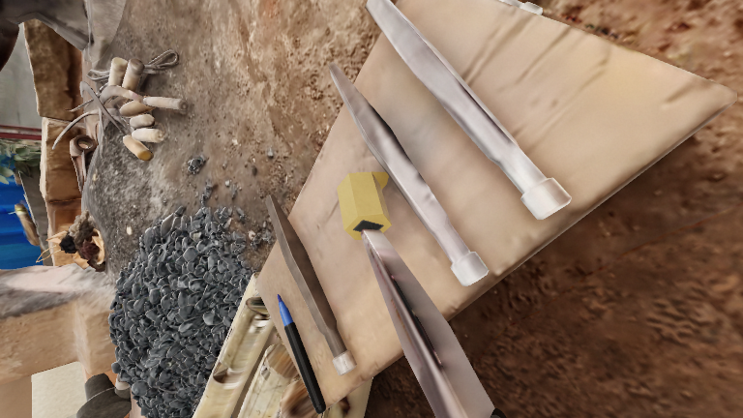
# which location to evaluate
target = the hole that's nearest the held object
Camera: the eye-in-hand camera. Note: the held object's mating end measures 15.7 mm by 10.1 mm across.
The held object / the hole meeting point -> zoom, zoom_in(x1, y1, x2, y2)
zoom_in(320, 200, 450, 330)
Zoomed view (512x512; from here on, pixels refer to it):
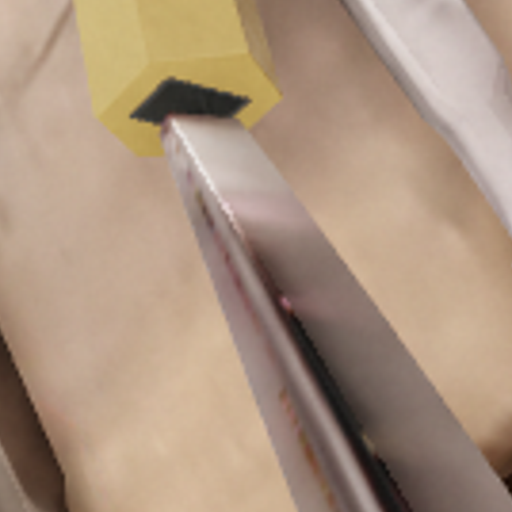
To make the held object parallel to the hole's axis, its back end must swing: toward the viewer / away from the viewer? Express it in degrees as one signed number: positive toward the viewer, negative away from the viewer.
-14.8
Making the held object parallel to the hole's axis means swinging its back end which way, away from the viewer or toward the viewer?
away
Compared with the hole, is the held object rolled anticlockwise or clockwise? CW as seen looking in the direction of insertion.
anticlockwise
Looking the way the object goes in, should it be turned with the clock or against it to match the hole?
With it
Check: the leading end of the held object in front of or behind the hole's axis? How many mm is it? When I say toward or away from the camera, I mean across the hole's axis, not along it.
in front, 1.8 mm
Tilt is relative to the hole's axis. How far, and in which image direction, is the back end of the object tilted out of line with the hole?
9.7° to the right
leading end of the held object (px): (198, 124)
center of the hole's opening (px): (190, 108)
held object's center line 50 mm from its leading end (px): (310, 337)
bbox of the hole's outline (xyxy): [135, 81, 245, 133]
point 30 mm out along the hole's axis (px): (226, 256)
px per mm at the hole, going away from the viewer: 3.1
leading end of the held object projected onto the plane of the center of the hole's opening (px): (192, 102)
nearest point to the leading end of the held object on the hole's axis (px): (196, 130)
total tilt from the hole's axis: 17.7 degrees
